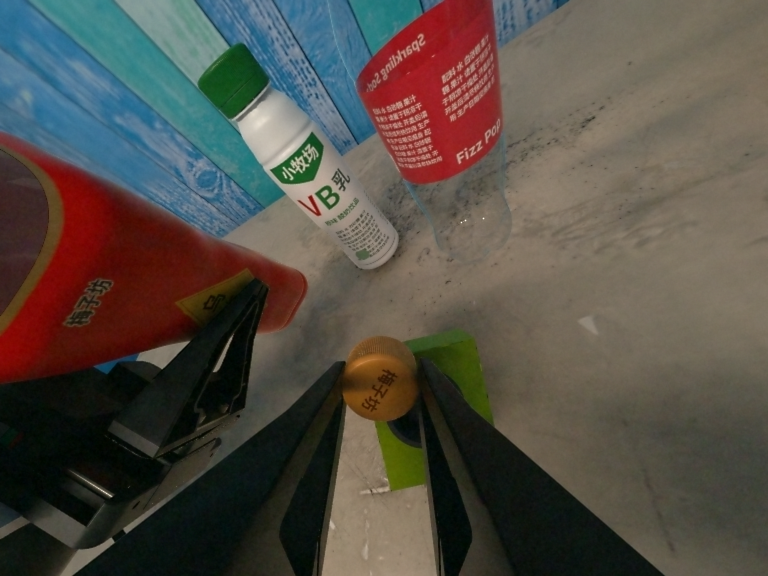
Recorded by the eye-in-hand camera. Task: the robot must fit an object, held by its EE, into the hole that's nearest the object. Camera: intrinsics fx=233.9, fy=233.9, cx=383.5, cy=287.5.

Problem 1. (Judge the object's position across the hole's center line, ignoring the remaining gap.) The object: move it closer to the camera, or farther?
Farther
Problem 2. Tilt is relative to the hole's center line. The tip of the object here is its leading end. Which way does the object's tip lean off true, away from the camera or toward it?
Toward
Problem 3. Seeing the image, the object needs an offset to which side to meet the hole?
The right
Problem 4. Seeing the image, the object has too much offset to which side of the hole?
The left
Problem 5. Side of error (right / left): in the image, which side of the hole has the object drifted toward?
Left
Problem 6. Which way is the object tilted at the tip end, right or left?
Right
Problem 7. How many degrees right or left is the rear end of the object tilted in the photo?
3° left.
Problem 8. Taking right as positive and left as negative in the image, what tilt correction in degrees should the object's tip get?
-3°
